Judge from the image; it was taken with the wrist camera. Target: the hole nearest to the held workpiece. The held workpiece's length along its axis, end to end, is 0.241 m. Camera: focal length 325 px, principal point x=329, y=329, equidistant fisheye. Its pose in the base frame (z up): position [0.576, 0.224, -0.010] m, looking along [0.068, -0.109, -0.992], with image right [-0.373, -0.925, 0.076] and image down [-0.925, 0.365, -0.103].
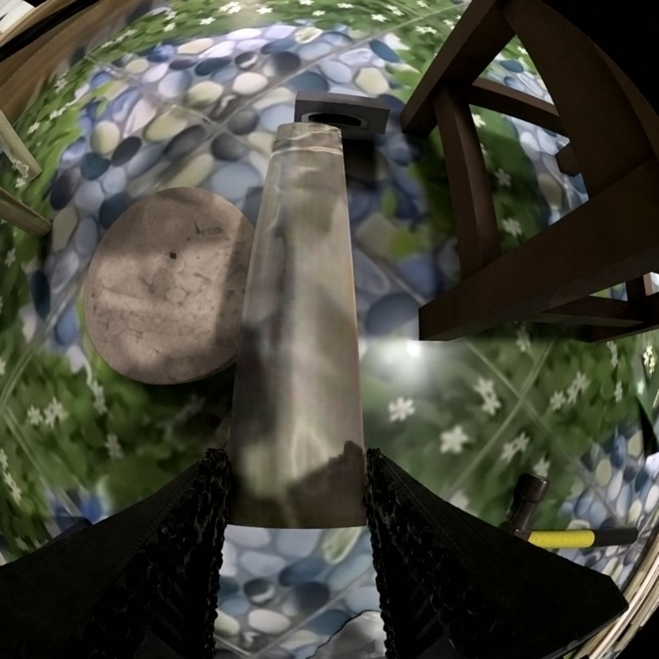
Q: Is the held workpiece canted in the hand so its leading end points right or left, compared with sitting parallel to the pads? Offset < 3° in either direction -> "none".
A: none
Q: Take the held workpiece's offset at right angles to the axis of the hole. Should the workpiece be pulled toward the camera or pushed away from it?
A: pushed
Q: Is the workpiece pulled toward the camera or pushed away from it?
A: pulled
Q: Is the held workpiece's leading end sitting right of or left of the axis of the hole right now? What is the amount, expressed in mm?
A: left, 21 mm
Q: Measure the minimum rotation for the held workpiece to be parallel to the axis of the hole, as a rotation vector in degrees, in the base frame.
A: [2, 5, 0]
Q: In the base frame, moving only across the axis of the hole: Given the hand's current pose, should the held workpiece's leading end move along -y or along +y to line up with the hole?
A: -y
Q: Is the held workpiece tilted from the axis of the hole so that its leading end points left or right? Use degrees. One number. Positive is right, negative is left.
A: 0
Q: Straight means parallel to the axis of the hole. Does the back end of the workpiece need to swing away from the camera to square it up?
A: No
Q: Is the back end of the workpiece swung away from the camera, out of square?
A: Yes
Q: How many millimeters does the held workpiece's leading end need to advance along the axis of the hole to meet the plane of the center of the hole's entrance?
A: Unclear at this size: about 44 to 75 mm. A closer look would settle it.
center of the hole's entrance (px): x=335, y=118
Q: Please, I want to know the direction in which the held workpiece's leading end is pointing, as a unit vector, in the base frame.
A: [0.85, -0.35, -0.40]
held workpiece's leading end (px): x=309, y=127
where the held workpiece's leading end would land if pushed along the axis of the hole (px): x=310, y=109
